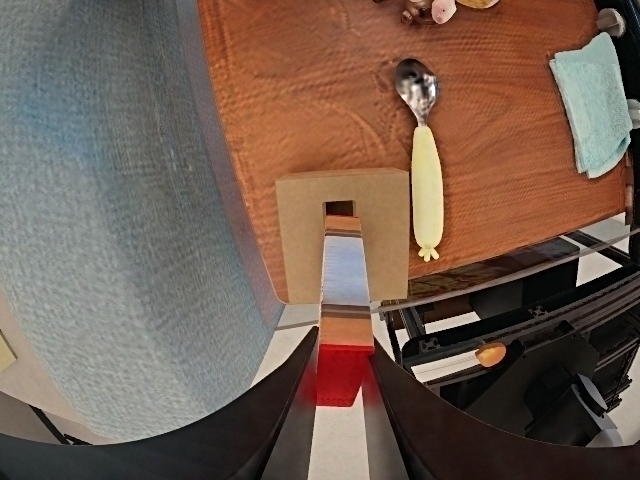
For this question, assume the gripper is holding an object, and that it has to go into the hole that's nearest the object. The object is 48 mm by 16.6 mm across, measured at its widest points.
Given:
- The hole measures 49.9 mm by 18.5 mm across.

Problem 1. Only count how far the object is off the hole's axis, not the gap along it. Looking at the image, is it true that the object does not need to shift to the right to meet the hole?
No
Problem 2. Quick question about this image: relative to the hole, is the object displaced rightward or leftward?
It's displaced leftward.
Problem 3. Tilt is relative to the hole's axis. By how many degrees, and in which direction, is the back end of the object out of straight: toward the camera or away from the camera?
18.7°, away from the camera
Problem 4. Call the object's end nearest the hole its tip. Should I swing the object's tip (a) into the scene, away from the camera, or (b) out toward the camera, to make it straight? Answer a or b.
a
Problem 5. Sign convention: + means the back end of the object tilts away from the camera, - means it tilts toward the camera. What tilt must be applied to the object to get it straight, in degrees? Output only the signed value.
-18.7
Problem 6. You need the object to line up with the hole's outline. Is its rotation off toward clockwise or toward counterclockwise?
It's off toward clockwise.
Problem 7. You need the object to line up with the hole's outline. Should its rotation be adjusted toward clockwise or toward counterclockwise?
It should be adjusted toward counterclockwise.
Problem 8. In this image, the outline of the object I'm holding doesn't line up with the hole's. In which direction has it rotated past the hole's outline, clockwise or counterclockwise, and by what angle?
Clockwise, 8.1°.
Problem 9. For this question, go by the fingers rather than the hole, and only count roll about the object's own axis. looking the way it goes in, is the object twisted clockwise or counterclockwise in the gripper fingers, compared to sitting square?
clockwise
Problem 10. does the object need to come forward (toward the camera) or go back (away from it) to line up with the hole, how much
forward, 2 mm
